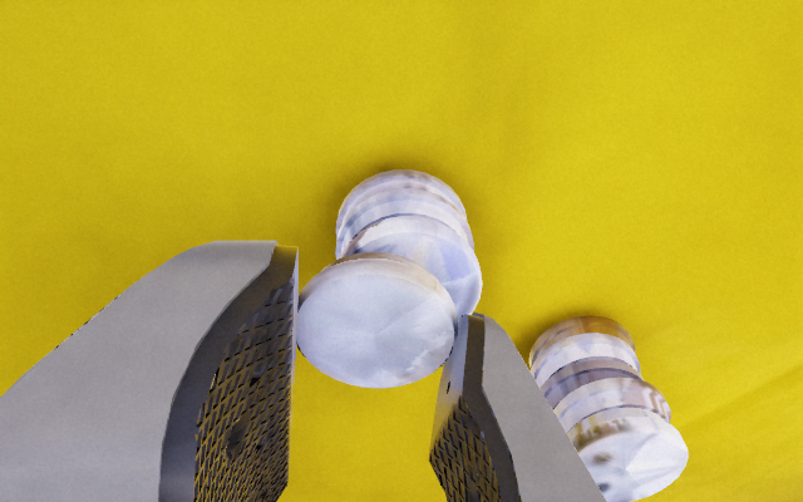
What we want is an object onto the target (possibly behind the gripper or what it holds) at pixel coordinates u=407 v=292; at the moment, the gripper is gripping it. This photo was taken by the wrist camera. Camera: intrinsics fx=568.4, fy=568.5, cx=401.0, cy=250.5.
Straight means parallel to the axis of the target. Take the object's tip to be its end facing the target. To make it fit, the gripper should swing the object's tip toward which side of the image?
Left
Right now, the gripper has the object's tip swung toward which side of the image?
Right
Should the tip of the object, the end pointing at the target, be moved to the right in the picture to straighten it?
No
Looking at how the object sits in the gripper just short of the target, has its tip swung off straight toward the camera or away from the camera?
Its tip has swung 2° toward the camera.
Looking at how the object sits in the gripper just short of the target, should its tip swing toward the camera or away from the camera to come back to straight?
Its tip should swing 2° away from the camera.
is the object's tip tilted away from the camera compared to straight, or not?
no
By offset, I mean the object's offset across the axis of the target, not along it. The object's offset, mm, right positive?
-5 mm
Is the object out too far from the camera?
No
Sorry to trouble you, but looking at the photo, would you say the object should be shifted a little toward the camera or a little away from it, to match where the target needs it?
away
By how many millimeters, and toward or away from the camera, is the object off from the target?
1 mm toward the camera.
